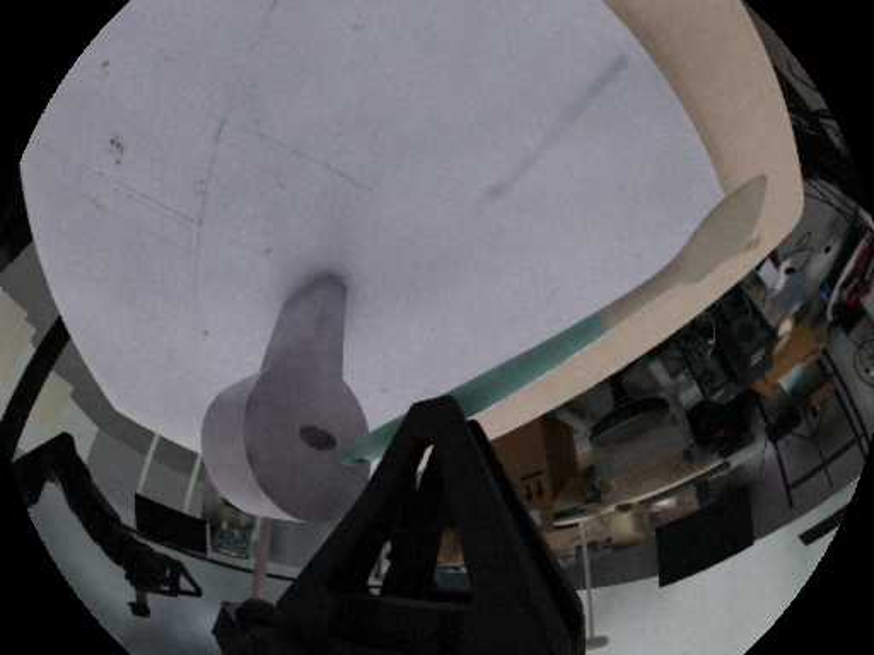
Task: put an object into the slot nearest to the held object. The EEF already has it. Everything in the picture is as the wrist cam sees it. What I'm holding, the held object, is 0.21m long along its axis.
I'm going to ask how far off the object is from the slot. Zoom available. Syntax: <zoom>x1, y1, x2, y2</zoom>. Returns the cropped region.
<zoom>230, 350, 410, 530</zoom>
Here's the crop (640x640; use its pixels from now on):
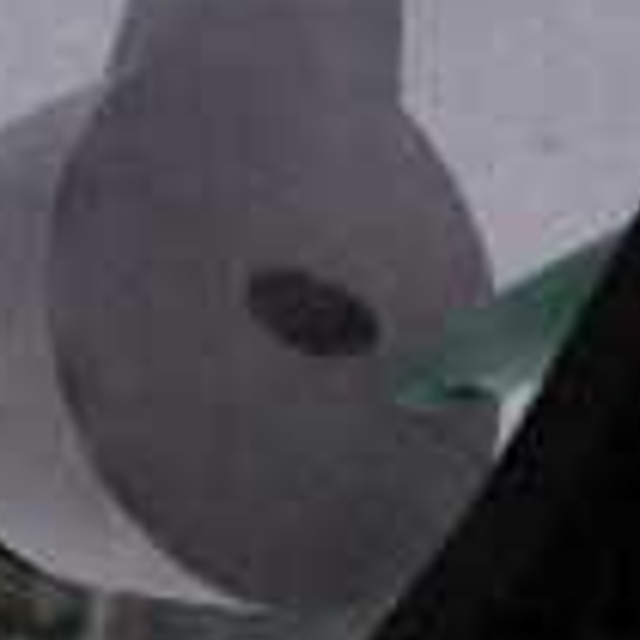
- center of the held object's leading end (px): (397, 394)
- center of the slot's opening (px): (315, 315)
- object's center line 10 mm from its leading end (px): (464, 365)
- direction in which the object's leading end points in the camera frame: [-0.85, 0.50, 0.18]
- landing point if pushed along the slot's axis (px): (354, 399)
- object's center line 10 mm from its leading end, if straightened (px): (463, 386)
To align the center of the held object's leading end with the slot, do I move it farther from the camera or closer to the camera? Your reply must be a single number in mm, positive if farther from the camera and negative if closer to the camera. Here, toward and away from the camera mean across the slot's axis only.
-3.6
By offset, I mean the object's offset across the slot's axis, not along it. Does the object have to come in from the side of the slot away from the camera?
Yes
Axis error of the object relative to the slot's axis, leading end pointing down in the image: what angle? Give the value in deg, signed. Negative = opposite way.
13
